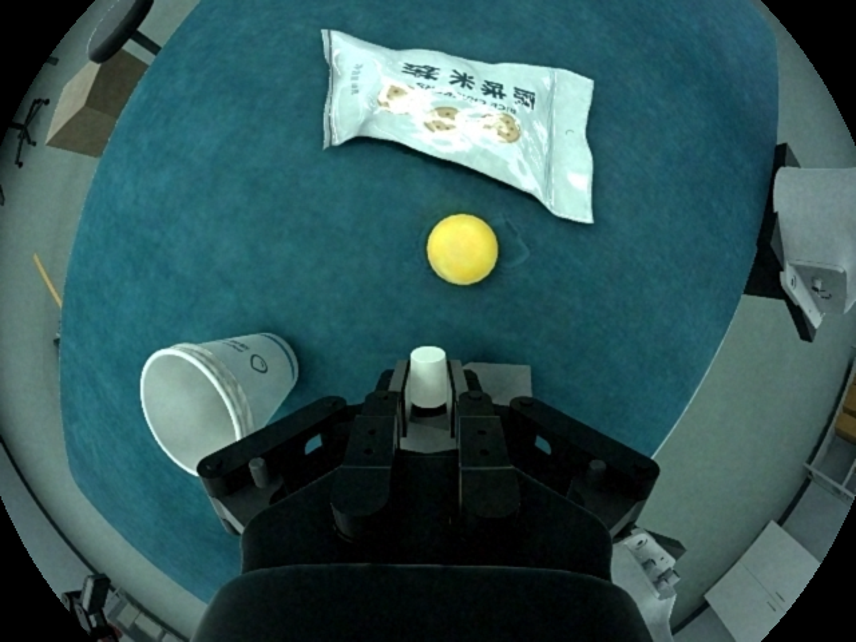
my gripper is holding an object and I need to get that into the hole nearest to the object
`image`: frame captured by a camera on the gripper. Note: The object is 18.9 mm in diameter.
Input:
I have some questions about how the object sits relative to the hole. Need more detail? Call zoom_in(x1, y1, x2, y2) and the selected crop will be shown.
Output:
zoom_in(360, 310, 500, 450)
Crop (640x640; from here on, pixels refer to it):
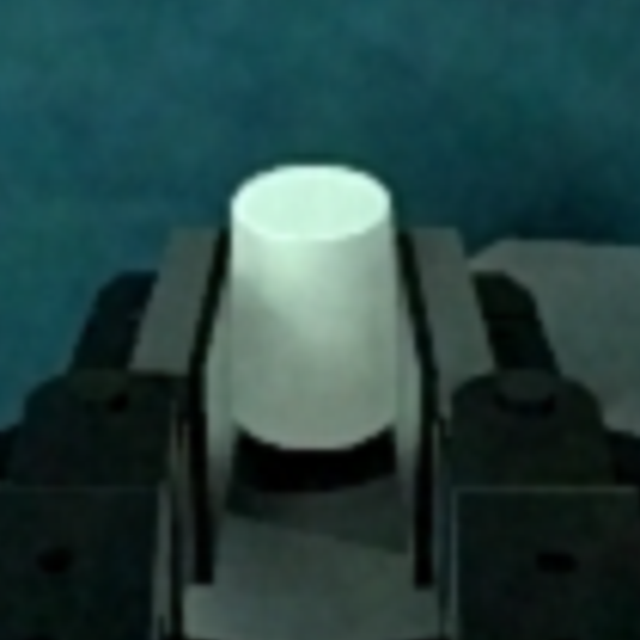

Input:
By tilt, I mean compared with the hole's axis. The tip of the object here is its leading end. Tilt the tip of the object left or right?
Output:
Right

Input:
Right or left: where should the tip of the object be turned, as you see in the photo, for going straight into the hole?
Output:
right

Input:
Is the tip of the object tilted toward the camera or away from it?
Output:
away

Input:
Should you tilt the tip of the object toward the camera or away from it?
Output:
toward

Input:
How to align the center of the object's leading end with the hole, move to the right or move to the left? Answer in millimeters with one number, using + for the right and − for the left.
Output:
0

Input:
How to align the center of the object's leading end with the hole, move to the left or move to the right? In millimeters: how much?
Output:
0 mm
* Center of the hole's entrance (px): (325, 447)
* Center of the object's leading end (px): (314, 398)
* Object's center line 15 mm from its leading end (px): (313, 280)
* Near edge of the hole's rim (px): (331, 491)
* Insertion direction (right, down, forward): [0.14, 0.98, 0.15]
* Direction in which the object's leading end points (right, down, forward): [0.01, 0.92, 0.38]
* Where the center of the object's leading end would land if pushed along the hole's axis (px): (322, 448)
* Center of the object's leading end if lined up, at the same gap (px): (317, 397)
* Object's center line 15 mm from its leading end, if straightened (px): (295, 267)
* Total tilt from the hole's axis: 16°
